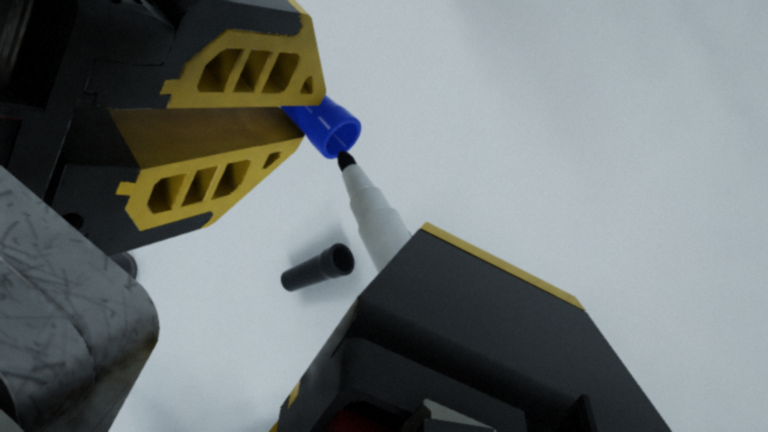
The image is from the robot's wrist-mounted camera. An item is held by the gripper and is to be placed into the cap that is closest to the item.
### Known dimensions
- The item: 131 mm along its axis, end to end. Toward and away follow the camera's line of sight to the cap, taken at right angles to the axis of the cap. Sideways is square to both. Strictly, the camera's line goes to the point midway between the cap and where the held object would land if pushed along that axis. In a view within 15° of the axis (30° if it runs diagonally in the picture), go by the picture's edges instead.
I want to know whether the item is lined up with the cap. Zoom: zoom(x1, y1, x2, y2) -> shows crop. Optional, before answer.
zoom(280, 110, 430, 260)
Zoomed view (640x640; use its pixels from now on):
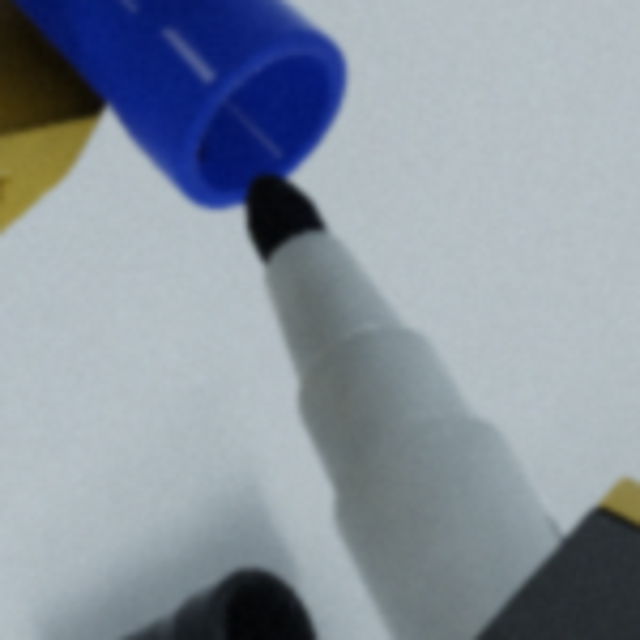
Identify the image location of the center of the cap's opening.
(265, 124)
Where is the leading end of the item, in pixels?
(260, 180)
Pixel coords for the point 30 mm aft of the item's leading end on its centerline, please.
(429, 496)
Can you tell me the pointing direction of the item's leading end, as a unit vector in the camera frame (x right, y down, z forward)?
[-0.36, -0.66, 0.66]
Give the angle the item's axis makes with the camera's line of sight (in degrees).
44°
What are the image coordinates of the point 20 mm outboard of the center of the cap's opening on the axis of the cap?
(465, 315)
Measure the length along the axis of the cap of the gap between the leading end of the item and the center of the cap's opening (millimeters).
2.8 mm
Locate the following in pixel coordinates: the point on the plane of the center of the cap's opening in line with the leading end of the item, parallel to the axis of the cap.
(233, 154)
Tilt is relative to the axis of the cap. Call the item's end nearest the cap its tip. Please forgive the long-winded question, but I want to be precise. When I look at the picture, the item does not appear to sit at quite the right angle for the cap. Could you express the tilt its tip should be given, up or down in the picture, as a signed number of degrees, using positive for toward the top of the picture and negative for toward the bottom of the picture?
-12°
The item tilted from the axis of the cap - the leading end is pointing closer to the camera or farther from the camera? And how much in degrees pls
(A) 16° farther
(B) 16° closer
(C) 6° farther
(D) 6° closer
A
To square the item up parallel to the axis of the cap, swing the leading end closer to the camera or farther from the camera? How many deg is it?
Closer, 16°
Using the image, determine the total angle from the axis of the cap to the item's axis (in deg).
20°
